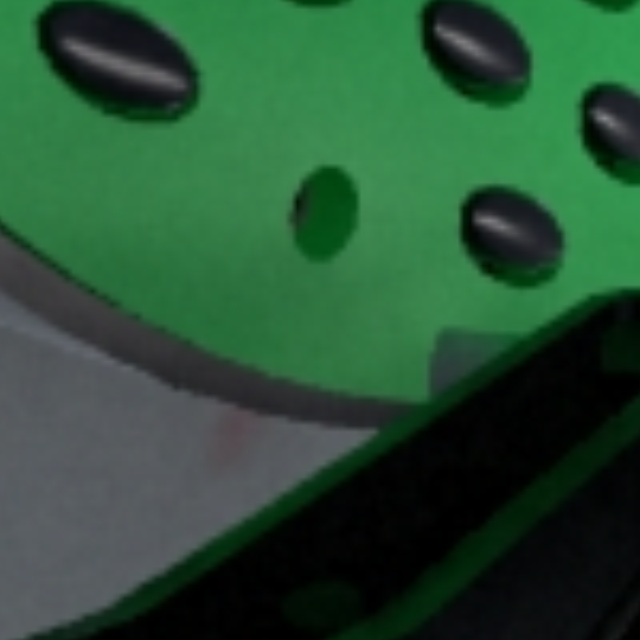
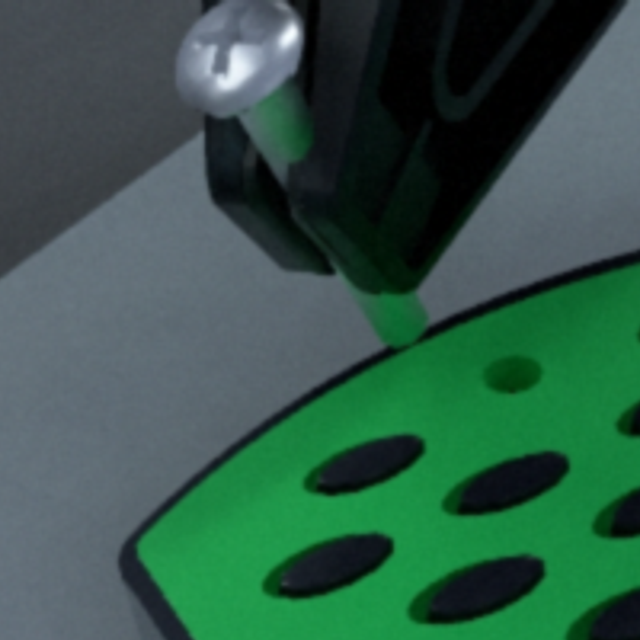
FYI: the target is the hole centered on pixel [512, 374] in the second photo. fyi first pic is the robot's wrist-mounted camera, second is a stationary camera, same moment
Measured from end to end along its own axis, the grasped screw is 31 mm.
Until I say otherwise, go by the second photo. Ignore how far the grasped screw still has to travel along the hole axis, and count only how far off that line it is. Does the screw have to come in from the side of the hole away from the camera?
Yes

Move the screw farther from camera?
No

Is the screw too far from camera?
Yes

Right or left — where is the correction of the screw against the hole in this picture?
Right

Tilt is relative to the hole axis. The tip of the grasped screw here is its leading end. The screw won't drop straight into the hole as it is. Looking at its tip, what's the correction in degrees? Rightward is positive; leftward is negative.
-14°

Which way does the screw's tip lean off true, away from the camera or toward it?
Away
